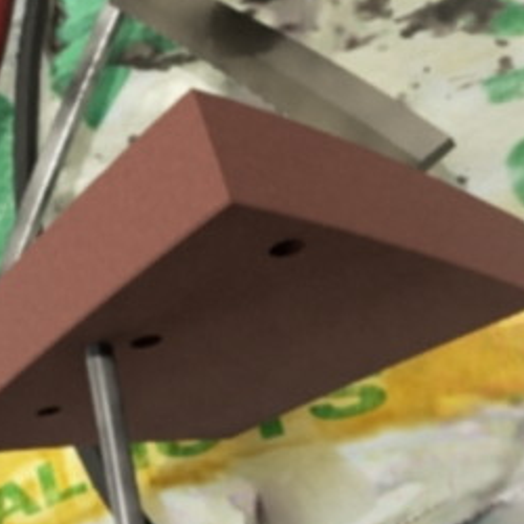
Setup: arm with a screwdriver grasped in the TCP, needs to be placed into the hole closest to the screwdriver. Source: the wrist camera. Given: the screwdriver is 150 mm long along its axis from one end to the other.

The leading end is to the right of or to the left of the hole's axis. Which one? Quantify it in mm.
8.6 mm left
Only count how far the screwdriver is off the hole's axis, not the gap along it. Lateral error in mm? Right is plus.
-8.6 mm
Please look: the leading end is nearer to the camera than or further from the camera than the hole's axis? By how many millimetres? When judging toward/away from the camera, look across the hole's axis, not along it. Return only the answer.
4.5 mm nearer
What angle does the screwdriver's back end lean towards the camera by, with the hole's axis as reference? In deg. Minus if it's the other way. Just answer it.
11
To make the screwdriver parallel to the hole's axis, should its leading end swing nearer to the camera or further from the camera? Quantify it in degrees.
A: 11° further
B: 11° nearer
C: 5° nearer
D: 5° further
B
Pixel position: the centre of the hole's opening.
(145, 341)
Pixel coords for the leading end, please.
(98, 347)
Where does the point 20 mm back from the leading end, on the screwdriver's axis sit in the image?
(116, 446)
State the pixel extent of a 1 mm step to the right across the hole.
5.5
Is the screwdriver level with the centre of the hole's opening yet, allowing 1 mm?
Yes
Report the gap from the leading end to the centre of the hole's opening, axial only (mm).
0.5
